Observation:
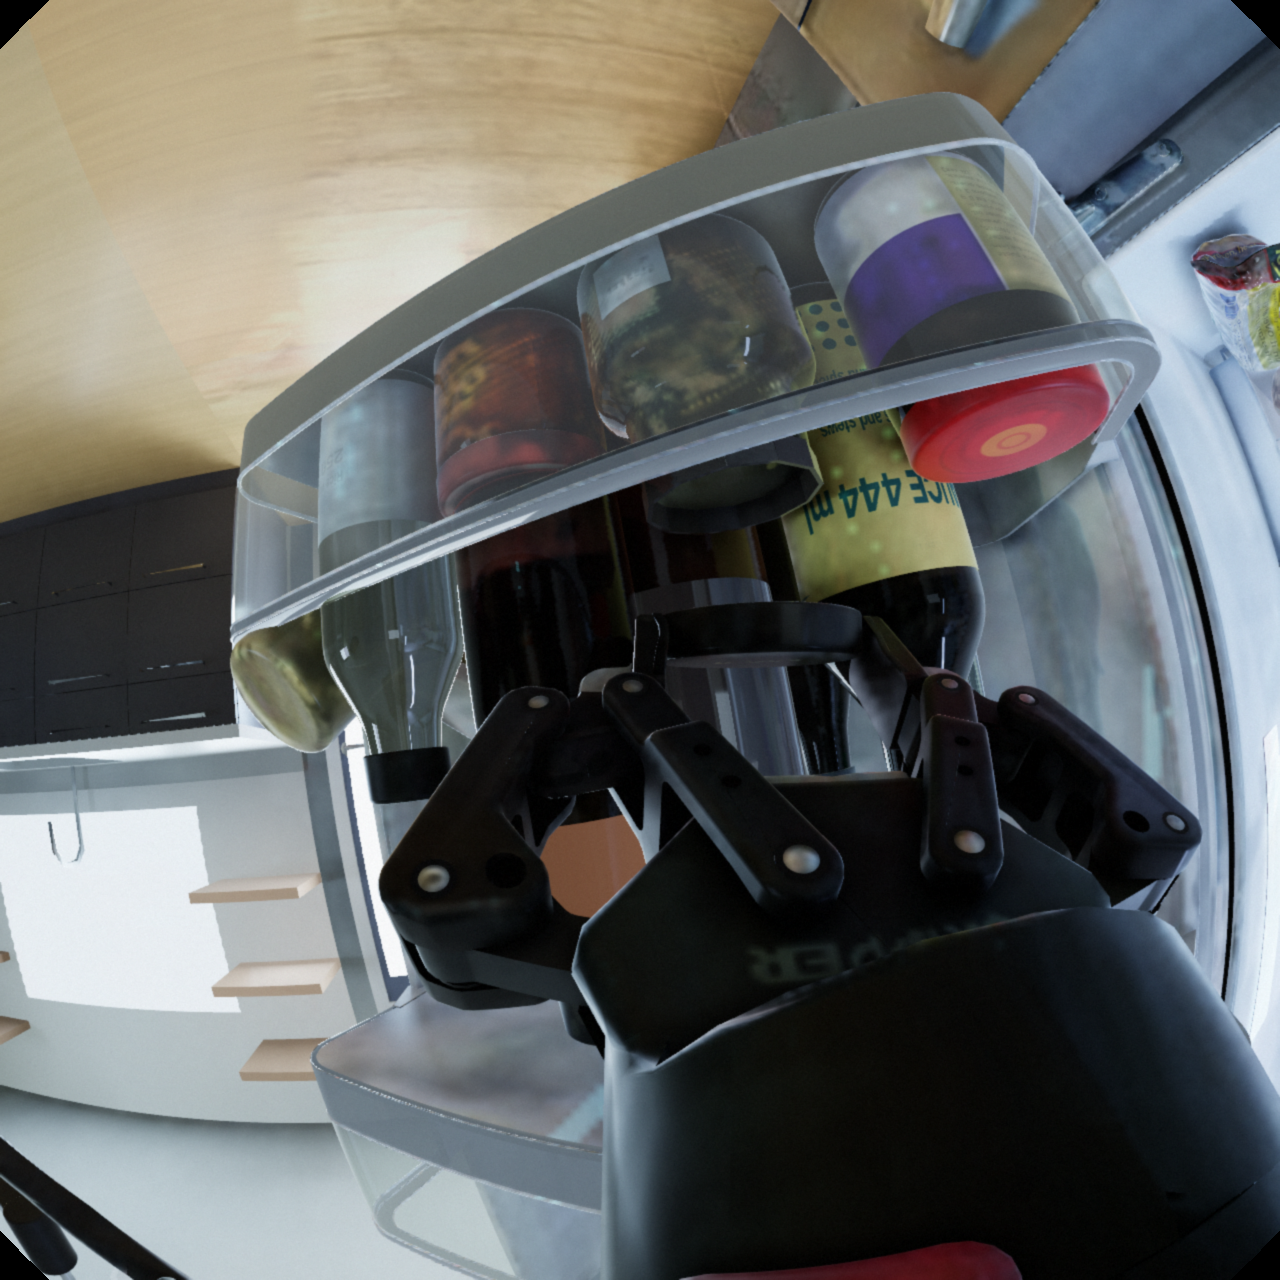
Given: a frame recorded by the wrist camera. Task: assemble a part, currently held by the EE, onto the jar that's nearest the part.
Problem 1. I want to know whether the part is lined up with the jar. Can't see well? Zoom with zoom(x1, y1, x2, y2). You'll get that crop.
zoom(540, 420, 900, 780)
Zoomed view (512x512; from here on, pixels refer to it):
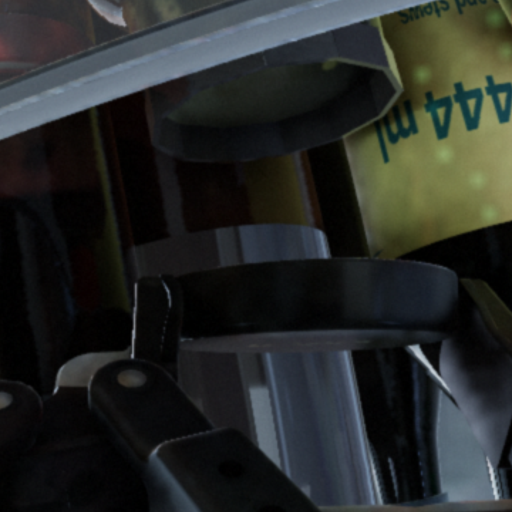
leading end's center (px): x=310, y=283
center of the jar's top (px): x=277, y=118
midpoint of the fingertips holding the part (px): x=307, y=316
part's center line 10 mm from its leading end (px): x=311, y=333
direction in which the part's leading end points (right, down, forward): [-0.01, -0.99, 0.11]
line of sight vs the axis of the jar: 70°
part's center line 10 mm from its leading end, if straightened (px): x=319, y=332
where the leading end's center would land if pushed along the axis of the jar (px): x=277, y=127
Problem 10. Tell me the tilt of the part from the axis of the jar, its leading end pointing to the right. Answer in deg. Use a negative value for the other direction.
9
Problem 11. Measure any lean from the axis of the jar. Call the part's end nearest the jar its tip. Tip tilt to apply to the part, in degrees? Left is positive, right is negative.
+9°
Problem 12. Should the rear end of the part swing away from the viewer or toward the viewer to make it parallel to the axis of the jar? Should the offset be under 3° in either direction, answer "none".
none
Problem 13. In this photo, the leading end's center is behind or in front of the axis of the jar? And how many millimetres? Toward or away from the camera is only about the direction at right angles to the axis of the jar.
5.4 mm behind
